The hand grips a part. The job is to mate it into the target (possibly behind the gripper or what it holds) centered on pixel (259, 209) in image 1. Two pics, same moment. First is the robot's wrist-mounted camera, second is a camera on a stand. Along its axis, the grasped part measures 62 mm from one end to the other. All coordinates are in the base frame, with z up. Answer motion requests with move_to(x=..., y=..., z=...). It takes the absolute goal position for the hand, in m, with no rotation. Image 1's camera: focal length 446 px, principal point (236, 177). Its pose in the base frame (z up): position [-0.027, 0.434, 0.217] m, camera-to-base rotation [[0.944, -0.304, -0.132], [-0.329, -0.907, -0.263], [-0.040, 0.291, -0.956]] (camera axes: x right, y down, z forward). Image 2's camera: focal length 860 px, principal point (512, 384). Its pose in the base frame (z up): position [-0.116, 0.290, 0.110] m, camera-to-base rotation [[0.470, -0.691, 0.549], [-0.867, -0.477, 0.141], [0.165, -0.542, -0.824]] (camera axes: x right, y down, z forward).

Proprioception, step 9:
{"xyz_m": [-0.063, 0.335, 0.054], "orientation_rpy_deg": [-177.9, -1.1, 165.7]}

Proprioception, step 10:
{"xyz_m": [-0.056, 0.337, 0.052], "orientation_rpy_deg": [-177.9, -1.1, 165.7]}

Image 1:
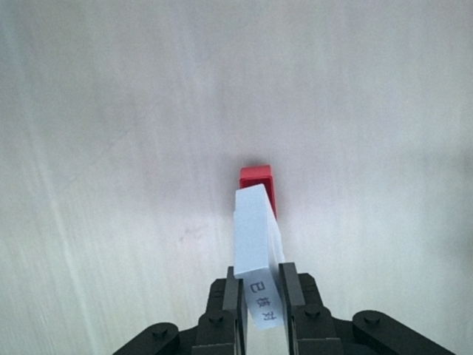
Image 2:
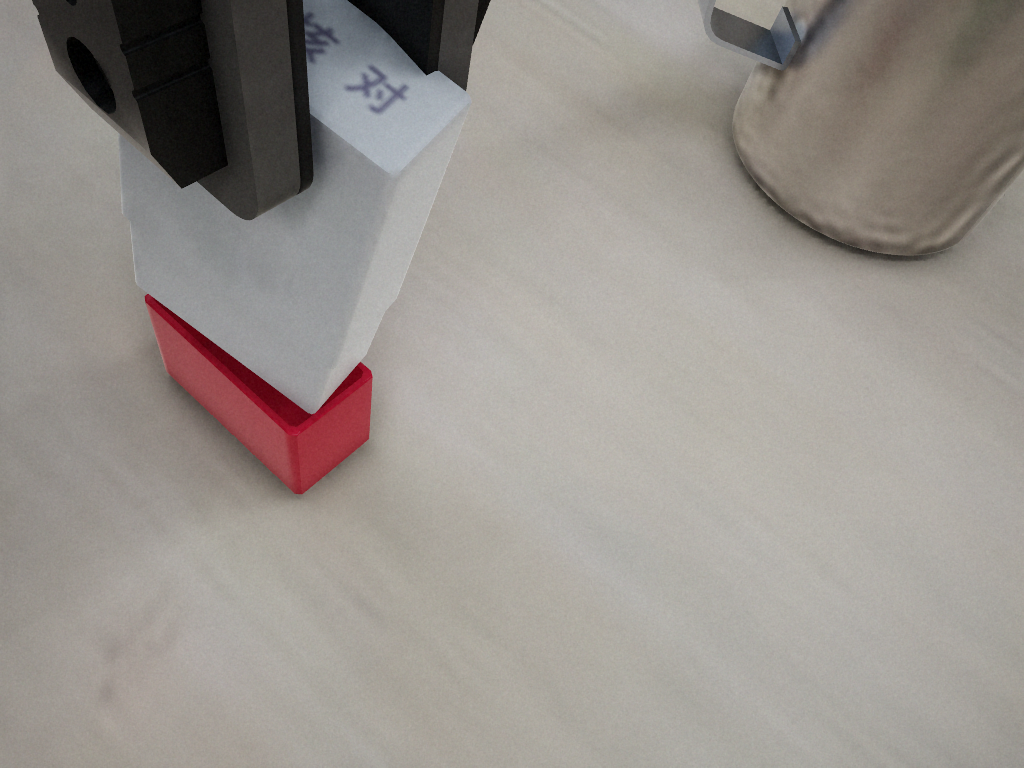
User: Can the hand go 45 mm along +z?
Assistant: move_to(x=-0.056, y=0.337, z=0.097)

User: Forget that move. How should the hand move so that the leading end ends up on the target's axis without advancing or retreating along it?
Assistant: move_to(x=-0.056, y=0.337, z=0.052)

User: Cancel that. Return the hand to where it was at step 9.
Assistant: move_to(x=-0.063, y=0.335, z=0.054)

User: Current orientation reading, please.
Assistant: [-177.9, -1.1, 165.7]
